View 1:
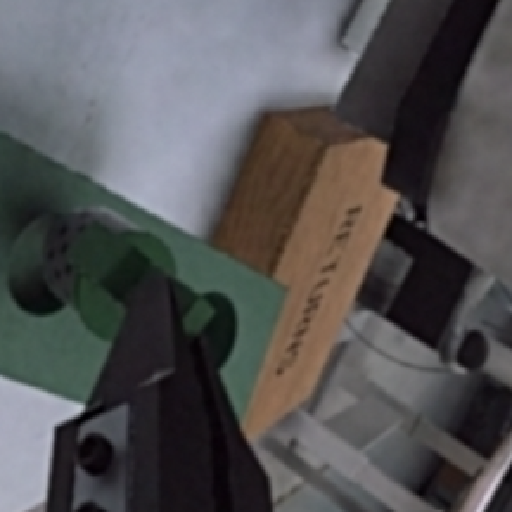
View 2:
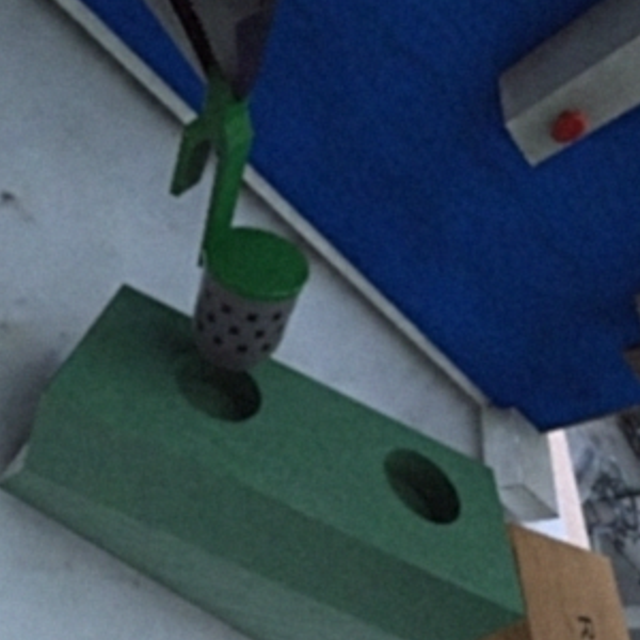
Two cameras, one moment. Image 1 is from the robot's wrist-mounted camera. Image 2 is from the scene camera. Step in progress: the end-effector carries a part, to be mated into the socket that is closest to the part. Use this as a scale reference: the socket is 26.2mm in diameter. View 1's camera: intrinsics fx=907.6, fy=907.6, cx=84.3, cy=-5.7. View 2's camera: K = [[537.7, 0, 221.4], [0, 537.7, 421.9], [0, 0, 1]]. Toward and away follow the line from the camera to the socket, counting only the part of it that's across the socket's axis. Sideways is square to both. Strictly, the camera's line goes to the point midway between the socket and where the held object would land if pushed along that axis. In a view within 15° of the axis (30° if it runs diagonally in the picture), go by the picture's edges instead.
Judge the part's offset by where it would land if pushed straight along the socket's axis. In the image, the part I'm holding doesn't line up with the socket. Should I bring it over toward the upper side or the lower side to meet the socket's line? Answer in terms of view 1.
lower
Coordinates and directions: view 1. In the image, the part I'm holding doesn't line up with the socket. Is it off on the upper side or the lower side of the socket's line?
upper
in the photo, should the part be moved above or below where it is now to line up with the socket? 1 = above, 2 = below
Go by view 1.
2
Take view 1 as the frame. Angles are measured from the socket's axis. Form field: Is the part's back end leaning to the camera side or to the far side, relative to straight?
The back end leans 10.6° to the camera side.
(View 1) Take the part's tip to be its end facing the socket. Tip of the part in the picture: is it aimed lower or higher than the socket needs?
higher
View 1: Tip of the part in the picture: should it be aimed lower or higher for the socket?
lower
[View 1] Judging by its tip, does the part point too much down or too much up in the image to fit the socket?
up
